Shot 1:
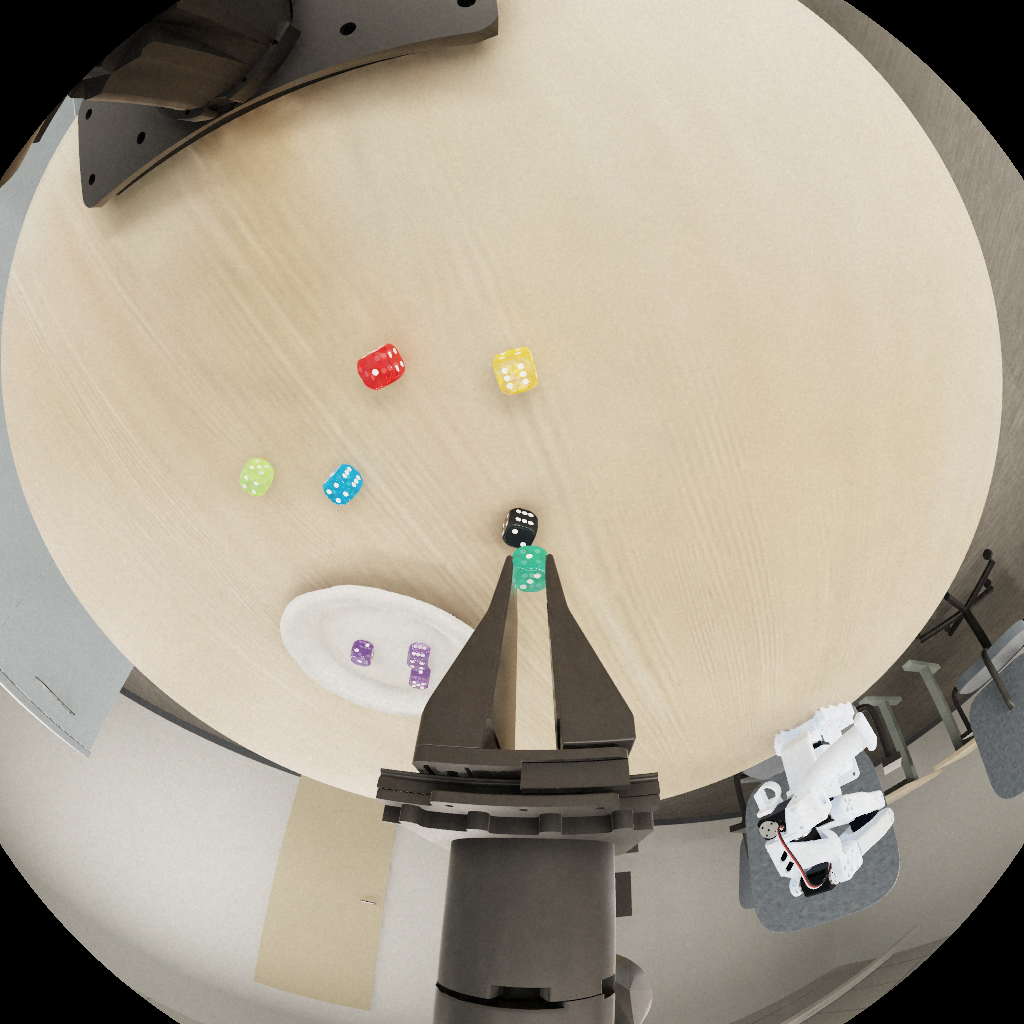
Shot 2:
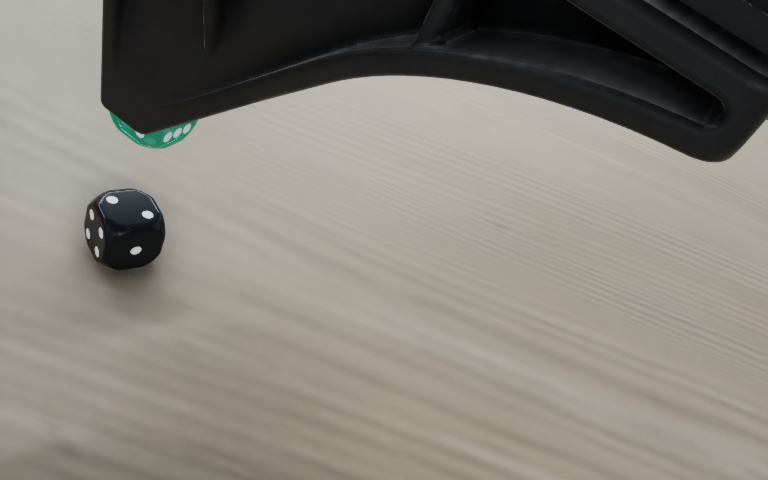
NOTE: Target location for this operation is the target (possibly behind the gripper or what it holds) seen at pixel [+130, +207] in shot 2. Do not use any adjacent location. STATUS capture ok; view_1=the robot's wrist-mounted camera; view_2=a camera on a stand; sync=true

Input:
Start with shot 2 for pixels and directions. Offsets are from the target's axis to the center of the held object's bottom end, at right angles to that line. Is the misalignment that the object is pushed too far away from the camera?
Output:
Yes
